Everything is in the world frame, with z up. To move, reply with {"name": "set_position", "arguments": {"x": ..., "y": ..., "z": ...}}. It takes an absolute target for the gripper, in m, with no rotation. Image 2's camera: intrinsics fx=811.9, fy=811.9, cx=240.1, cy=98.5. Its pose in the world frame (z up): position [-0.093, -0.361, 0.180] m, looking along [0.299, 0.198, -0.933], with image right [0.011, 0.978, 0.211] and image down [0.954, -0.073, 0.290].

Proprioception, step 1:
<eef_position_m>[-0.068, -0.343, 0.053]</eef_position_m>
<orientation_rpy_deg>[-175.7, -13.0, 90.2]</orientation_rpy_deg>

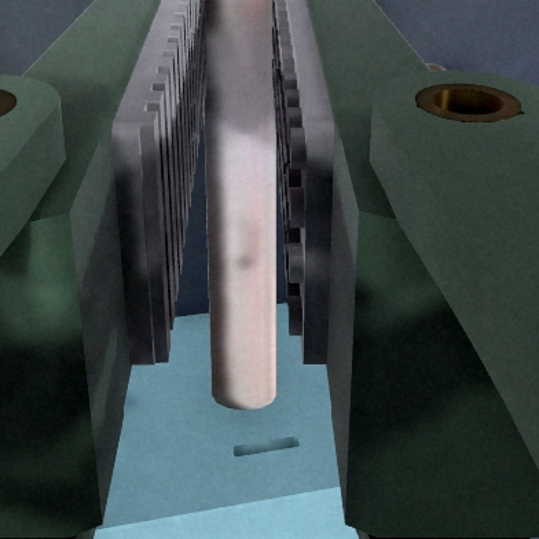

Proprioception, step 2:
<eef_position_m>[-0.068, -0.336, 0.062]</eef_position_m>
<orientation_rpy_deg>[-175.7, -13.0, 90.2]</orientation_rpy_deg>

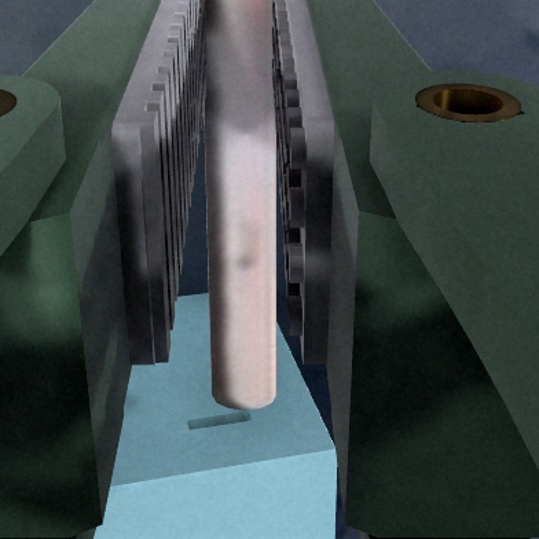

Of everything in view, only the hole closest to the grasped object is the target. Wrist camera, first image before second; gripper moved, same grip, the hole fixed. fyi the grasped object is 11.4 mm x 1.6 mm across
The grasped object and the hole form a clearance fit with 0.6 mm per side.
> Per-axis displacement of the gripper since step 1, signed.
[0.000, 0.007, 0.009]
